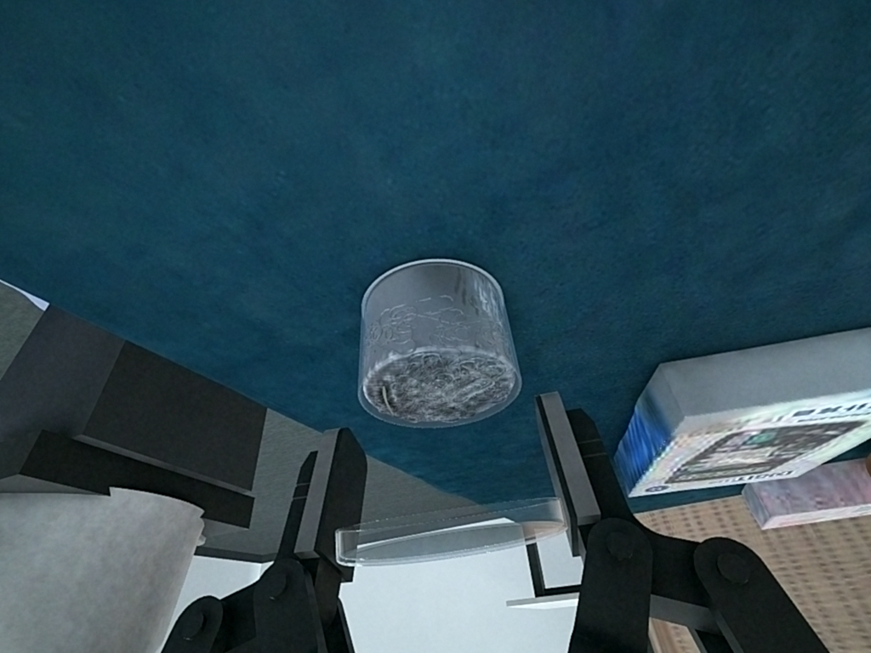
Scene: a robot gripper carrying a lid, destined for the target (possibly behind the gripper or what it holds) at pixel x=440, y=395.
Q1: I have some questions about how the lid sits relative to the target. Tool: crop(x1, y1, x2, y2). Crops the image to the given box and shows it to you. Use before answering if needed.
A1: crop(230, 150, 680, 600)
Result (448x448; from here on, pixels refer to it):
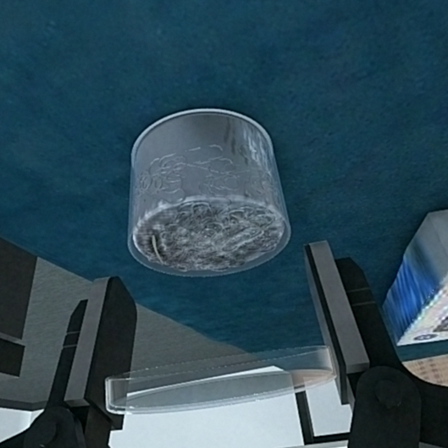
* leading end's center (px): (218, 361)
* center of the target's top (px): (209, 244)
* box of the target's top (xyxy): [127, 199, 291, 278]
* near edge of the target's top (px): (206, 199)
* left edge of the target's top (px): (128, 251)
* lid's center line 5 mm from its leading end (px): (221, 381)
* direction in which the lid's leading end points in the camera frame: [-0.13, -0.92, 0.37]
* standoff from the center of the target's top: 42 mm
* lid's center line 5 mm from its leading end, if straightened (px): (220, 381)
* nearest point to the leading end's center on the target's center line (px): (220, 372)
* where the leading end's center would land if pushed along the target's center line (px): (207, 225)
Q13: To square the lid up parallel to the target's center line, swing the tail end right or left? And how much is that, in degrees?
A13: left, 3.0 degrees
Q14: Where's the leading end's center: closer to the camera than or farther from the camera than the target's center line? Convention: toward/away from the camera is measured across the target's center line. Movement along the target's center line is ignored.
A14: closer
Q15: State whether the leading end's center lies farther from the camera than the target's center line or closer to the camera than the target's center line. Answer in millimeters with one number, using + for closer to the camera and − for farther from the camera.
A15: 13
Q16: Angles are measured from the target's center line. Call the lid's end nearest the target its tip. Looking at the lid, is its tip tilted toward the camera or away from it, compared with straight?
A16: toward
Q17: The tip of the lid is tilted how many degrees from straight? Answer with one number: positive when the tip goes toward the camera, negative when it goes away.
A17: +15.1°
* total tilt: 15.3 degrees
